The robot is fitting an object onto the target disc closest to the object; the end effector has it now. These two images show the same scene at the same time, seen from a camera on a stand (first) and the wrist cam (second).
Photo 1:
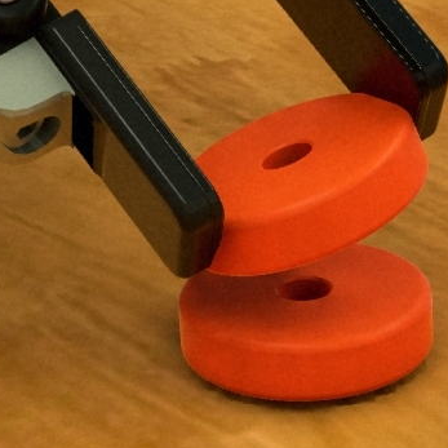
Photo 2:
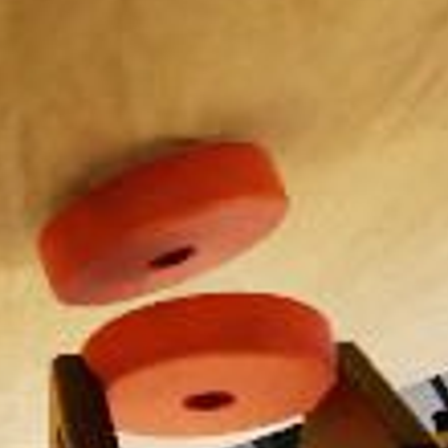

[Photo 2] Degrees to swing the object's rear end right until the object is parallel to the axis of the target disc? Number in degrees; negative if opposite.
+13

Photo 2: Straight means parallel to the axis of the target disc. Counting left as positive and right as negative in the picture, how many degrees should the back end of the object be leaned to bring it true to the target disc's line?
-13°

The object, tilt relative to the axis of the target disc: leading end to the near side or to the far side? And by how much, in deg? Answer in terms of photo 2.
Far side, 13 degrees

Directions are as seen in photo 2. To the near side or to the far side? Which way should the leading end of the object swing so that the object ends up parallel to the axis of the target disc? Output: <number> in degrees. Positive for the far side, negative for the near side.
-13

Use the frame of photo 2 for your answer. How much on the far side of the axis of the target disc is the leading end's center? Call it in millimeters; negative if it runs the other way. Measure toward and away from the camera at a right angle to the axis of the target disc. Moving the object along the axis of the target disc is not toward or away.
+1.9

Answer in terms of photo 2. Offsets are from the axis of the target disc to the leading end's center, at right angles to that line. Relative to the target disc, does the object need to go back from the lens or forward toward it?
Forward toward the lens, 1.9 mm.
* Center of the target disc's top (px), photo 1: (304, 288)
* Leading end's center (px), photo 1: (309, 210)
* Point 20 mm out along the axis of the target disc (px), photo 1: (298, 164)
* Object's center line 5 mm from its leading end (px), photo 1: (297, 181)
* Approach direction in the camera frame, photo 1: [0.08, 0.93, 0.36]
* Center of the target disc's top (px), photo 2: (172, 259)
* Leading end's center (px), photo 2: (203, 342)
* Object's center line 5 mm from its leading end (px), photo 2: (206, 373)
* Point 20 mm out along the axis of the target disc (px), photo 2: (218, 382)
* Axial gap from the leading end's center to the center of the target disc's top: 13.2 mm
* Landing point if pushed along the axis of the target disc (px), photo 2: (173, 262)
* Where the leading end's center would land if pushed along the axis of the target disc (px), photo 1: (313, 291)
